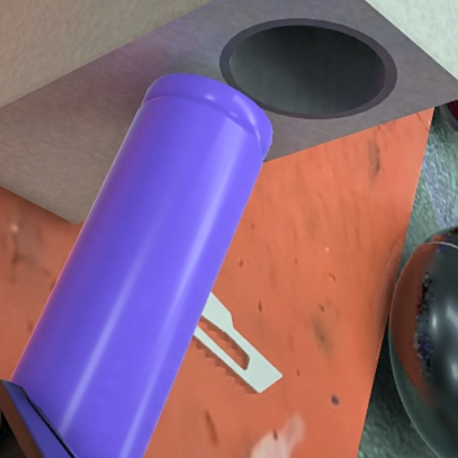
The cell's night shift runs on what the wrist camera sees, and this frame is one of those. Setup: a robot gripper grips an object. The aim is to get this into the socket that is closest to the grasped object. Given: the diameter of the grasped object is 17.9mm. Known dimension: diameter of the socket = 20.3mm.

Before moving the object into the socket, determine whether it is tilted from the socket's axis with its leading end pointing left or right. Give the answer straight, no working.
Right

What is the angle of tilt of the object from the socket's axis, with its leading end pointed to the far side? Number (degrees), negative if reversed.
-1

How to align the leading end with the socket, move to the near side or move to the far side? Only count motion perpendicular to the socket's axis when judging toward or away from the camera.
Near side

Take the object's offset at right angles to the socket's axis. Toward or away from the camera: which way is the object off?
Away from the camera

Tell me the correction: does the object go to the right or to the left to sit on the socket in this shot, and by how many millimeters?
To the right, 12 millimeters

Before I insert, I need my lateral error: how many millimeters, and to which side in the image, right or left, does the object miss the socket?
12 mm, left
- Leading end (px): [212, 109]
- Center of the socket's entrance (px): [306, 72]
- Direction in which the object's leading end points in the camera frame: [0.38, -0.85, 0.38]
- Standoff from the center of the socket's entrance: 4 mm
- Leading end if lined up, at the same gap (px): [303, 100]
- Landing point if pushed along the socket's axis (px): [217, 82]
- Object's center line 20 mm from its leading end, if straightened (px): [189, 244]
